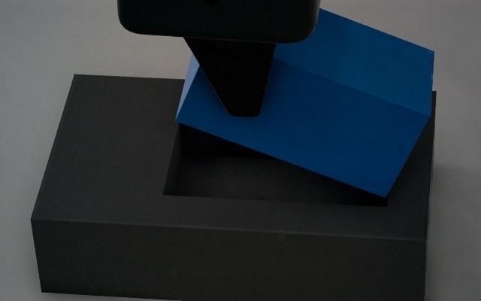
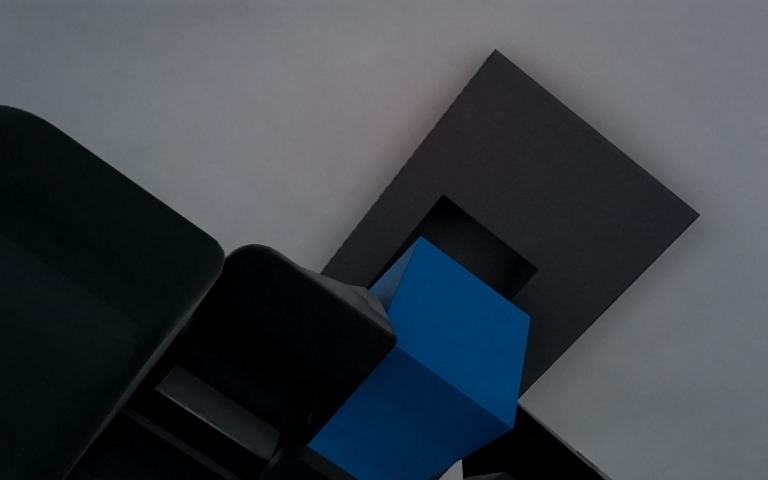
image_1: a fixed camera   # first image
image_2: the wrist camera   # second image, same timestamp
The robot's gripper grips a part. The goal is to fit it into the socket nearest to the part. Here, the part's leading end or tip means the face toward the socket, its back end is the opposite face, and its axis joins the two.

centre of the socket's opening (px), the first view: (280, 163)
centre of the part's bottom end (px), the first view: (286, 126)
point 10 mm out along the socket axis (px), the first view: (279, 142)
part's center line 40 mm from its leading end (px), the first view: (327, 43)
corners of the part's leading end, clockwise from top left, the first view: (190, 57), (391, 132), (385, 198), (174, 121)
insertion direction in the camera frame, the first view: [0.04, 0.76, 0.65]
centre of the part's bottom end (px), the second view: (400, 344)
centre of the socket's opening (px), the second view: (416, 318)
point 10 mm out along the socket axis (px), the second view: (414, 329)
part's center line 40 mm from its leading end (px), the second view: (360, 446)
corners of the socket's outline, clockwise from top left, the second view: (443, 194), (539, 269), (392, 428), (305, 362)
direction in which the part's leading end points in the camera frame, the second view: [0.29, -0.56, 0.78]
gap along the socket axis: 19.8 mm
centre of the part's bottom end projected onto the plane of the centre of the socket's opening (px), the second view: (405, 320)
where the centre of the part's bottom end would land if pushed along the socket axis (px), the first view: (287, 167)
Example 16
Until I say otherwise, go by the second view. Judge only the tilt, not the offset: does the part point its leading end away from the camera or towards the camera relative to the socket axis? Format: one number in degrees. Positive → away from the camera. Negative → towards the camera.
-21.4
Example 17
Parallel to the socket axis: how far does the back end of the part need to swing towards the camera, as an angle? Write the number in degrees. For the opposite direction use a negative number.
21.4
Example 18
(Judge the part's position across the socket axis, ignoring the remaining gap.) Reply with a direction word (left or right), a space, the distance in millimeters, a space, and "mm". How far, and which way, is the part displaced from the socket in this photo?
left 3.5 mm
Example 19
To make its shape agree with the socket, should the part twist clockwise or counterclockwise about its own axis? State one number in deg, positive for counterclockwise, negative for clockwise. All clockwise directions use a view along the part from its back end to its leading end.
0.3
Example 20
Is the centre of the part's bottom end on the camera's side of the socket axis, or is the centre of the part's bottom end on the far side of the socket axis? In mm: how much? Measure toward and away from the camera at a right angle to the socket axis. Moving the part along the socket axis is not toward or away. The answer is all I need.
far side, 1.7 mm
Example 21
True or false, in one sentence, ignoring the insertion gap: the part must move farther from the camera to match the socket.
False, it must not move farther from the camera.
